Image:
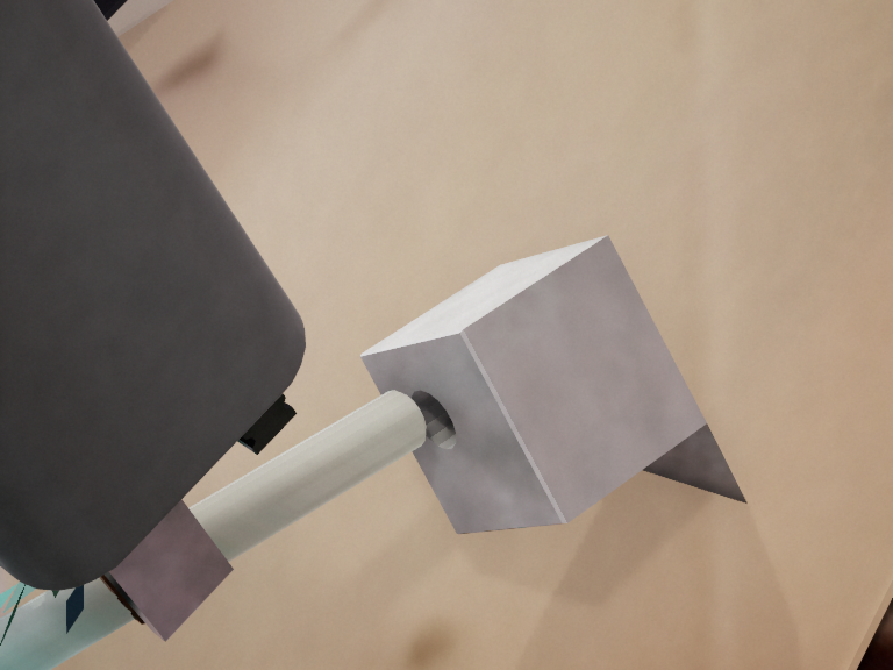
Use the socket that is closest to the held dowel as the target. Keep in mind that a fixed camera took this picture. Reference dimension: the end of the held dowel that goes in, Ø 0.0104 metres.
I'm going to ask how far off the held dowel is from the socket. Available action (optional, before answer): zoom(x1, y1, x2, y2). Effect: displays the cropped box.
zoom(230, 270, 510, 550)
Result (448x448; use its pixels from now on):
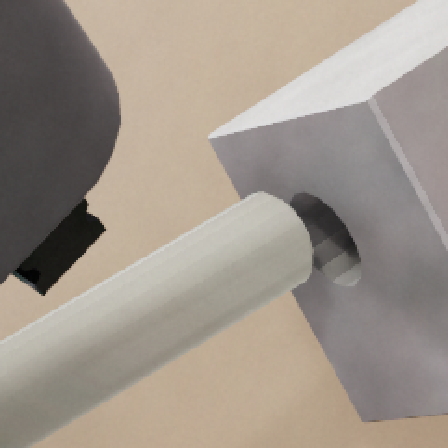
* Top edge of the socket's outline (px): (294, 194)
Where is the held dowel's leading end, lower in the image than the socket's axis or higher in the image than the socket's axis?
Higher
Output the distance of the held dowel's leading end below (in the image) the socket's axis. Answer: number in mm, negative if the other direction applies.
-3
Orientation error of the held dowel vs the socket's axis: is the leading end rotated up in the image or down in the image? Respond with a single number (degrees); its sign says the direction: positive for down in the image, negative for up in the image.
2
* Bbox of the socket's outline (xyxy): [289, 192, 361, 286]
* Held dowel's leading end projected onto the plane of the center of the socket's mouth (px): (301, 222)
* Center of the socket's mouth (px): (324, 239)
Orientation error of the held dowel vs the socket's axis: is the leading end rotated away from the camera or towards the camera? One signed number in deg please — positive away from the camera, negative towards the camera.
2
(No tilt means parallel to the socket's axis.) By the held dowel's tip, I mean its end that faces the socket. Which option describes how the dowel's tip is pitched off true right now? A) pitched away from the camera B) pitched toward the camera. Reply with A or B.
A
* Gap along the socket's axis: 2 mm
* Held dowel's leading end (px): (286, 233)
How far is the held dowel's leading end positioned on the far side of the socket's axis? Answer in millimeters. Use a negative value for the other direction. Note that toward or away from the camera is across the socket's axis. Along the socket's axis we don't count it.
2
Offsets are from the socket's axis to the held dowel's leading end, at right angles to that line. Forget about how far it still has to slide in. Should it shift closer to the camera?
Yes
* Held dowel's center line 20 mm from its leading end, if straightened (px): (140, 330)
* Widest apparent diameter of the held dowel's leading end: 102 px
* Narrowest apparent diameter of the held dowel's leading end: 49 px
